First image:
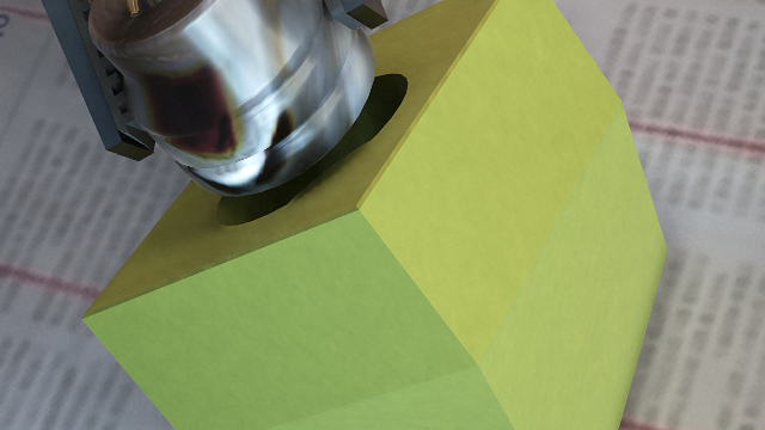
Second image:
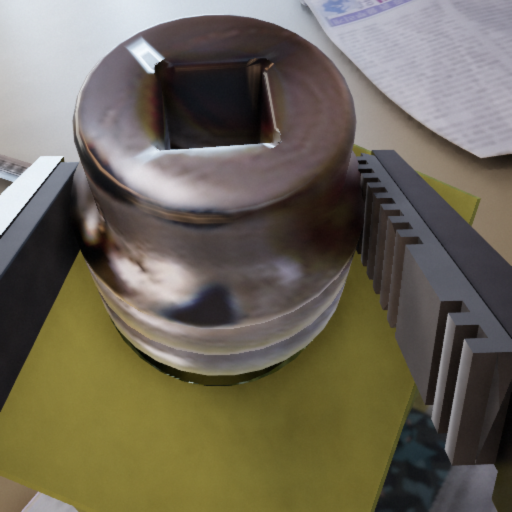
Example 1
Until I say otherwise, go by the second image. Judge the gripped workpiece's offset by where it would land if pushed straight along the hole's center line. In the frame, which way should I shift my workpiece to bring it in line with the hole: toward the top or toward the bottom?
top

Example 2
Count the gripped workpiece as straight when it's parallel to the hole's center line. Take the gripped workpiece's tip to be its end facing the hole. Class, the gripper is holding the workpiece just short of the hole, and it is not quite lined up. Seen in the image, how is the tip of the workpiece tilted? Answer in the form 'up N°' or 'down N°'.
down 20°

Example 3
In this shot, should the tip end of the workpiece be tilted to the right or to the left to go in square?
It should be tilted to the left.

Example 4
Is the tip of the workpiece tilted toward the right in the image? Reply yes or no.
yes
